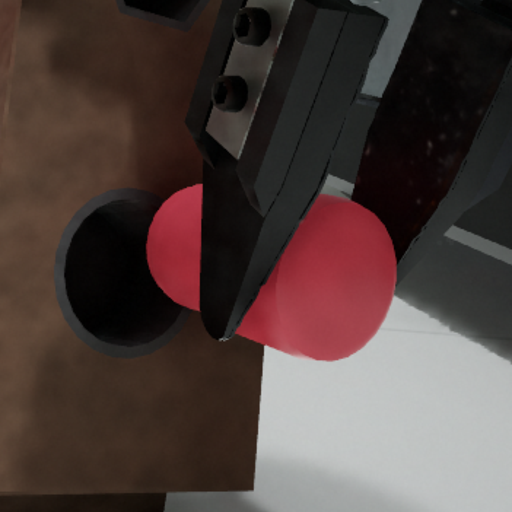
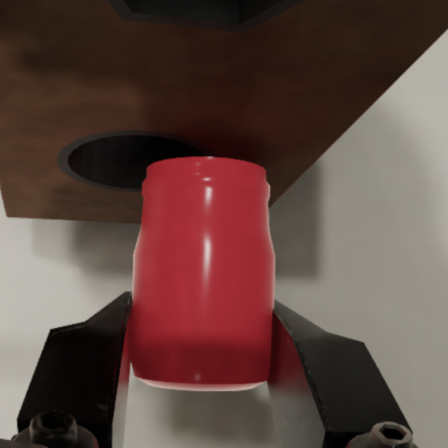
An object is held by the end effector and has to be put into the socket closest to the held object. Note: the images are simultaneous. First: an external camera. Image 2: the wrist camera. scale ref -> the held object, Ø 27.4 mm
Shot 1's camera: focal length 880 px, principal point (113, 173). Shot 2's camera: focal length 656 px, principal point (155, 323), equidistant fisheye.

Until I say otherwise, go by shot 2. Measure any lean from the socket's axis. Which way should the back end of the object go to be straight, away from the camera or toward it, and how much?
Toward the camera, 9 degrees.
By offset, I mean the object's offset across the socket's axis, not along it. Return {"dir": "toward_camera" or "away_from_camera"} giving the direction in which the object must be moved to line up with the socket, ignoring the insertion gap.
{"dir": "away_from_camera"}
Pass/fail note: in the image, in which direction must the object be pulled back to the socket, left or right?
Left
